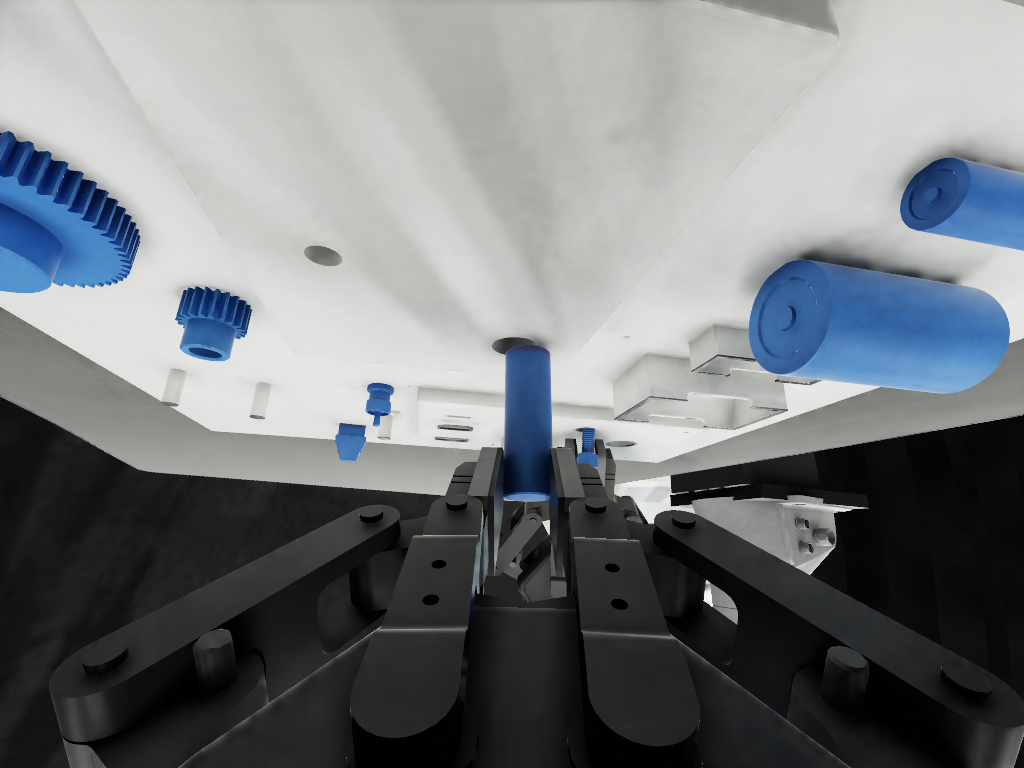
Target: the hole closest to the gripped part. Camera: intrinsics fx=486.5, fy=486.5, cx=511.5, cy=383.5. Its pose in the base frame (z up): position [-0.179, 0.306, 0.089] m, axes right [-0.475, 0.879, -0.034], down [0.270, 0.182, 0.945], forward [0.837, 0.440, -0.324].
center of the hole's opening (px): (515, 347)
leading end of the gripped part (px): (527, 353)
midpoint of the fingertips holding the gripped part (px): (526, 485)
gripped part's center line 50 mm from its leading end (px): (527, 497)
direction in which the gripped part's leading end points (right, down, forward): [0.01, -0.93, 0.37]
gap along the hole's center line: 2.7 mm
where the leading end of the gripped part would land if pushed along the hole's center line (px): (528, 346)
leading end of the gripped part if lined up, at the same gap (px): (515, 354)
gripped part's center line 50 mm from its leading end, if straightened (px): (524, 498)

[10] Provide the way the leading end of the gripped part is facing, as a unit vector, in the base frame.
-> [0.05, 0.01, -1.00]

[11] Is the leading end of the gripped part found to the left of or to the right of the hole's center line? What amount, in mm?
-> right, 4.5 mm

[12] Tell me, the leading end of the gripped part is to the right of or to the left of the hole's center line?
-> right

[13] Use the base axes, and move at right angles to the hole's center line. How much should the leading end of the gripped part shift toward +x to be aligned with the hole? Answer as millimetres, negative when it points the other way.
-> 2.8

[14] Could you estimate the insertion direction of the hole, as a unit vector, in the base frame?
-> [0.00, 0.00, -1.00]

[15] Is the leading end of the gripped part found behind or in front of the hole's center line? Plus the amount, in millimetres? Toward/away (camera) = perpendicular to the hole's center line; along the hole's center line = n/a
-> in front, 0.8 mm

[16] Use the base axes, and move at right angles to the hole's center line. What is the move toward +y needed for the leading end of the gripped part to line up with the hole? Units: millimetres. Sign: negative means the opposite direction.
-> -3.5

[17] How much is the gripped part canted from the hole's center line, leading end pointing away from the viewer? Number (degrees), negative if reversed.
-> 2.8

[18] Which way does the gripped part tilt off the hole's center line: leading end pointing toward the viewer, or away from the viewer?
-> away
